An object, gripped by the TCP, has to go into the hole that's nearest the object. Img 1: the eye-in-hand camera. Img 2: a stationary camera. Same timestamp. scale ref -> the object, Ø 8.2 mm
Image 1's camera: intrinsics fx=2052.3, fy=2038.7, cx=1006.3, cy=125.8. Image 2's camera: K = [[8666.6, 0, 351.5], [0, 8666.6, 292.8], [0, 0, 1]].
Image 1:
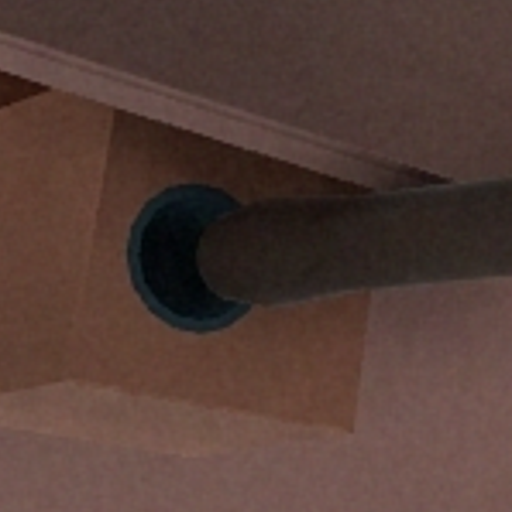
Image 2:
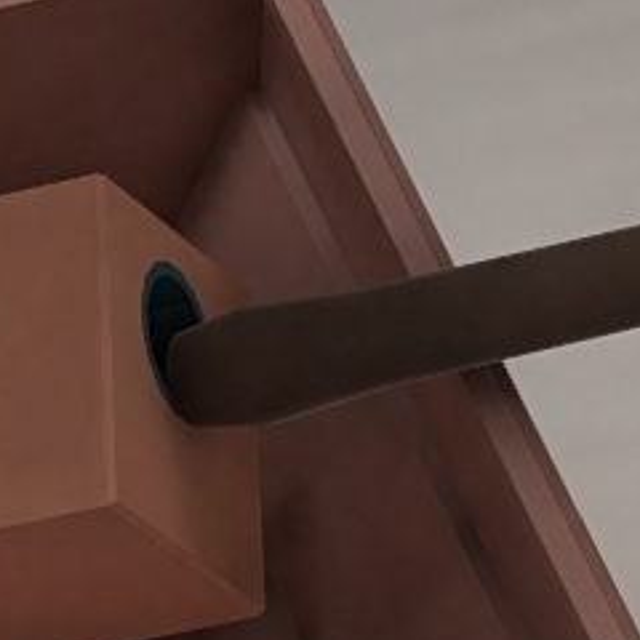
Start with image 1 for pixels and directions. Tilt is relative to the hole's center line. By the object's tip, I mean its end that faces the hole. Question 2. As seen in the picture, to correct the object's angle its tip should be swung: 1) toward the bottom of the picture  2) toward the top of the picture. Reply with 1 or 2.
1

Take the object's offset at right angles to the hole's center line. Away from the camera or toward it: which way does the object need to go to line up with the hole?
toward

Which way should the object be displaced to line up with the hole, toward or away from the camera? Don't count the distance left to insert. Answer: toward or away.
toward

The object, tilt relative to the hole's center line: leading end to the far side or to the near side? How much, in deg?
Far side, 1°

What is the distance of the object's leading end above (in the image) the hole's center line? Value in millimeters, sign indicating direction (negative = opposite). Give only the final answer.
-1

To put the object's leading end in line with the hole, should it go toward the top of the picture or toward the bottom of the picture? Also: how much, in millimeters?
Up, 1 mm
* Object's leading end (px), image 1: (237,256)
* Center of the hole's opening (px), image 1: (198,257)
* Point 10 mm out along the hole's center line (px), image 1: (276,238)
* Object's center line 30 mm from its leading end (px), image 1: (496,227)
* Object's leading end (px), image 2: (190,381)
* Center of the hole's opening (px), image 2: (177,342)
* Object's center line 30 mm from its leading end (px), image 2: (581,289)
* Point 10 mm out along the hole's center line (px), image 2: (310,312)
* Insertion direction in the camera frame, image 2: [-0.91, 0.20, 0.37]
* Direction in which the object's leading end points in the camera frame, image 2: [-0.88, 0.21, 0.43]
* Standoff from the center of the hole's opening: 1 mm
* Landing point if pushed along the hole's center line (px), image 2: (183,383)
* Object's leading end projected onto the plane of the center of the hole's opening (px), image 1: (232,257)

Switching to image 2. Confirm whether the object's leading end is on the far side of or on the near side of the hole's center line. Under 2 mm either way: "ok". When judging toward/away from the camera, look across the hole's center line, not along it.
ok

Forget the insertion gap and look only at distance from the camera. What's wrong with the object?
Too close to the camera.
